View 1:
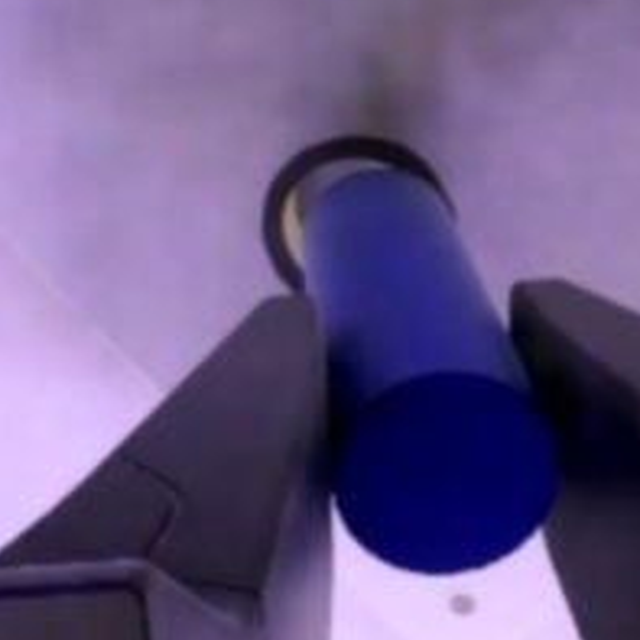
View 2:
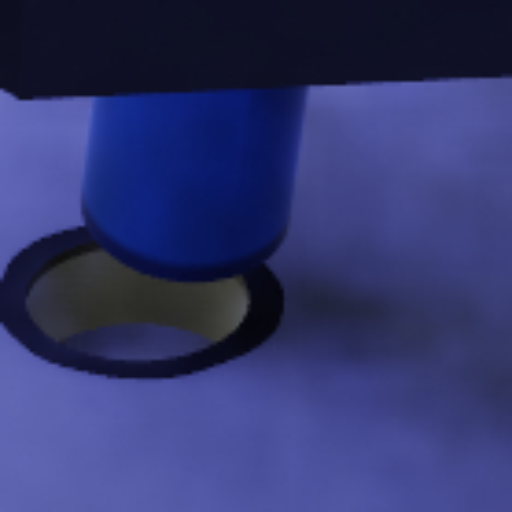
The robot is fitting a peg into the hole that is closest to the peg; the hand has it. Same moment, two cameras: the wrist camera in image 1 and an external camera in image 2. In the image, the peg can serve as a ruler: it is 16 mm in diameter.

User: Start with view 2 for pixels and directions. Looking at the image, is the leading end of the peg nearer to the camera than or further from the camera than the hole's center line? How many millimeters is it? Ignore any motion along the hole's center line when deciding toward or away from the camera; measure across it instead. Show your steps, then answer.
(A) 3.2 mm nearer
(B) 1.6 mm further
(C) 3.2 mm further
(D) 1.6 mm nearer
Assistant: View 2: leading end at [184, 211], hole at [137, 298]
View 1: leading end at [377, 240], hole at [357, 230]
Let g be the gap along the axis, d the offset away from view 2's camera, and s the offset to the right in view 2
s ≈ 3.5 mm
In view 2 it looks 6.5 mm out along the axis: 0.83 g + 0.55 d = 6.5
In view 1 it looks 2.3 mm across the axis (right is positive): -0.97 d - 0.23 s = 2.3
Solving: g = 10.0 mm, d = -3.2 mm
So: A
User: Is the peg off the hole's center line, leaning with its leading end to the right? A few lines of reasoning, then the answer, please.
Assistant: Leading end at [184, 211]
10 mm back along its center line: [197, 116]
If it were straight, that would be at [185, 98]
The difference has a component of 11.3 px to the right
At about 13.35 px/mm, that's 11.3 / 13.35 = 0.8 mm
Its tail end leans asin(0.8 / 10) = 5° that way, so its leading end points to the left
So: No
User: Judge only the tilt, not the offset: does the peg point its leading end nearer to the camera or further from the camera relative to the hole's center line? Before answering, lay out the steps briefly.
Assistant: Leading end at [184, 211]
10 mm back along its center line: [197, 116]
If it were straight, that would be at [185, 98]
The difference has a component of 14.8 px nearer to the camera
At about 7.17 px/mm, that's 14.8 / 7.17 = 2.1 mm
Its tail end leans asin(2.1 / 10) = 12° that way, so its leading end points further from the camera
So: Further
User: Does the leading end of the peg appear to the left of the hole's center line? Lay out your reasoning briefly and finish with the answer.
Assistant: Leading end at [184, 211], hole at [137, 298]
Gap along the axis ≈ 9.9 mm
Pushed straight in, it lands at [183, 321]
Its miss has a component of 45.9 px to the right
Scale that way ≈ 13.1 px/mm
Offset = 45.9 / 13.1 = 3.5 mm
So: No
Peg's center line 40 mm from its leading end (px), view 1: [428, 415]
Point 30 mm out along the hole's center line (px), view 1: [314, 357]
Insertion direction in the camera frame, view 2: [-0.03, 0.85, 0.52]
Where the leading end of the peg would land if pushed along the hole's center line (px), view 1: [388, 204]
